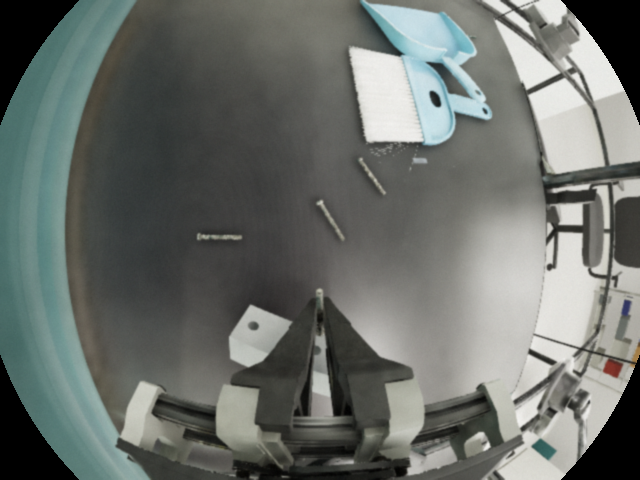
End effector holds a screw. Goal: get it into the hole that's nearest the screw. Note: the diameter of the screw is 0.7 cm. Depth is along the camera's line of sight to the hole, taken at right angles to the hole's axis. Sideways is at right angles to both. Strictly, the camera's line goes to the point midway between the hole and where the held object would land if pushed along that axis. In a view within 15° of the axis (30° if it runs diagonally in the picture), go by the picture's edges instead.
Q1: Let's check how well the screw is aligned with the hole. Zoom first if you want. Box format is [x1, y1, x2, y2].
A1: [260, 280, 360, 380]
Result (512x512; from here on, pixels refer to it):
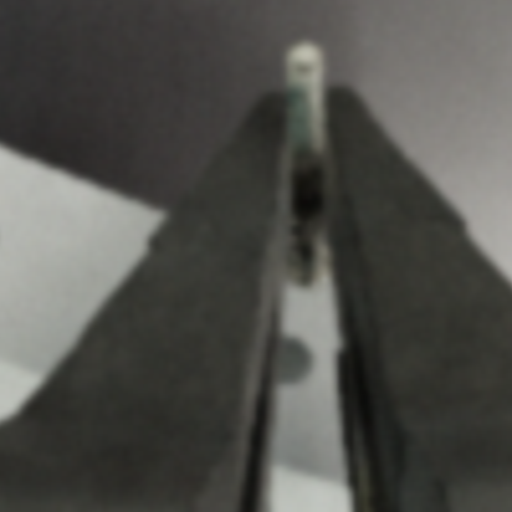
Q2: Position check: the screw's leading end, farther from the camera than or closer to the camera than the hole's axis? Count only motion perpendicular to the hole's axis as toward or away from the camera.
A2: Farther
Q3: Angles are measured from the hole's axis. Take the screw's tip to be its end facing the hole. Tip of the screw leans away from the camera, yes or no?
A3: Yes
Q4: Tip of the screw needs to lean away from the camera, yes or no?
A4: No
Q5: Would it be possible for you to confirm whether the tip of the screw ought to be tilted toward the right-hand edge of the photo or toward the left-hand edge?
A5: It ought to be tilted toward the left-hand edge.
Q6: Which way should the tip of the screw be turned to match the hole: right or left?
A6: Left
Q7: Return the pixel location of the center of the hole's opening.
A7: [285, 359]
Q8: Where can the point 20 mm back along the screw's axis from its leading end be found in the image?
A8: [307, 182]
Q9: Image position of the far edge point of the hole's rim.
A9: [296, 337]
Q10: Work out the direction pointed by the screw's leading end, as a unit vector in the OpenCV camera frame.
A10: [0.01, 0.84, 0.55]
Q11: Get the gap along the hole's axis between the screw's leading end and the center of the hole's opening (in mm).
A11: 15.3
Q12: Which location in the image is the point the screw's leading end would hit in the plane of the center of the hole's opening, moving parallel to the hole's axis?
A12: [281, 332]
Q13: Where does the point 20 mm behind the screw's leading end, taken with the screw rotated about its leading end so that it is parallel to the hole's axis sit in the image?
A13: [351, 182]
